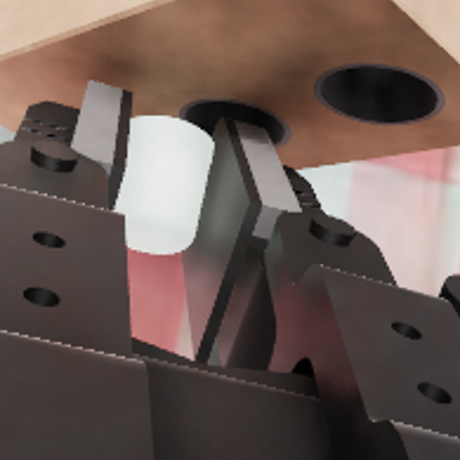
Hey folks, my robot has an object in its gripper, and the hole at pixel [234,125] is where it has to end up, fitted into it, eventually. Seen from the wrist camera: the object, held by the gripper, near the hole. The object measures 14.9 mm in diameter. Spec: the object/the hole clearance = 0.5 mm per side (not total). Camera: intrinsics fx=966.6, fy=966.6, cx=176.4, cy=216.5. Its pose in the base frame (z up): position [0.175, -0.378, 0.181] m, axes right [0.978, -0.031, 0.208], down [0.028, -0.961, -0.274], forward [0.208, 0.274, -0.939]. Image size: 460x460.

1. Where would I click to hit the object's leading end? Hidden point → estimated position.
x=167, y=140

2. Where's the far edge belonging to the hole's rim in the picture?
x=229, y=145

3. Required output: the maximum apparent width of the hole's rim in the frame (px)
102 px

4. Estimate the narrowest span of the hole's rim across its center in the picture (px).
42 px

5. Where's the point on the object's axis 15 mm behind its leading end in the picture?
x=147, y=230

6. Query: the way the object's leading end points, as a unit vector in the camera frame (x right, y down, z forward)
[0.18, -0.89, 0.42]

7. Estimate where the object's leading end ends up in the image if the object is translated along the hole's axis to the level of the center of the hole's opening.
x=176, y=102

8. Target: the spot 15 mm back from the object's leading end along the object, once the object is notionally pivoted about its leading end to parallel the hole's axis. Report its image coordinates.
x=145, y=233

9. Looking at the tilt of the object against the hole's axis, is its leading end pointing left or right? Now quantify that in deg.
Left, 1°

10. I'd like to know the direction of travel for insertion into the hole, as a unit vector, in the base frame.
[0.24, 0.97, 0.00]

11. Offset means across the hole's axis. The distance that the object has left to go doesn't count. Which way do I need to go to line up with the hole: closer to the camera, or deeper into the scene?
Deeper into the scene.

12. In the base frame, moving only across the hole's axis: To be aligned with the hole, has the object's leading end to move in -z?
Yes

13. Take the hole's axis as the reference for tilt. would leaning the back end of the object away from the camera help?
yes

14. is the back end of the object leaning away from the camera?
no

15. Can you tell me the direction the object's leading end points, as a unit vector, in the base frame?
[0.24, 0.96, -0.11]
